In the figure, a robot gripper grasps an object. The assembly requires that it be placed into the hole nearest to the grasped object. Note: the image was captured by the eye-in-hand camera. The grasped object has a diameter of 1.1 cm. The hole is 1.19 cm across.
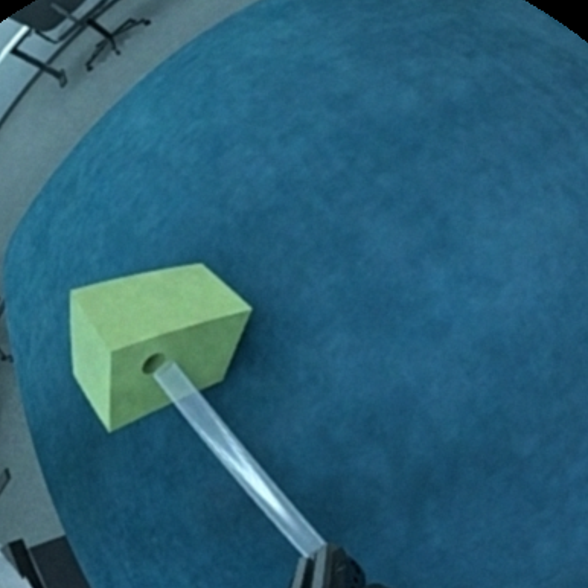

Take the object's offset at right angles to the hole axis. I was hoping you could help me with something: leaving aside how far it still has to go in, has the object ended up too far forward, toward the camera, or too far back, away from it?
back
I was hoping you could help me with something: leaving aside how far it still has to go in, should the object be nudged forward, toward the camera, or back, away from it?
forward
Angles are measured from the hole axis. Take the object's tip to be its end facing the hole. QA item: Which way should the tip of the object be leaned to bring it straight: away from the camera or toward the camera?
The tip should be leaned 14° away from the camera.
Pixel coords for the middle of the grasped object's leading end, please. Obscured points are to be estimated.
[163, 368]
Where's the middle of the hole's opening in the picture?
[153, 363]
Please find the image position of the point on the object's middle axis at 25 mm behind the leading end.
[198, 412]
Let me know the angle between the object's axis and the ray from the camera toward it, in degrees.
71
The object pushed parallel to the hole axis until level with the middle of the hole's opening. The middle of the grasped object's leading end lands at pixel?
[159, 364]
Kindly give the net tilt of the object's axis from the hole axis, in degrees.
14
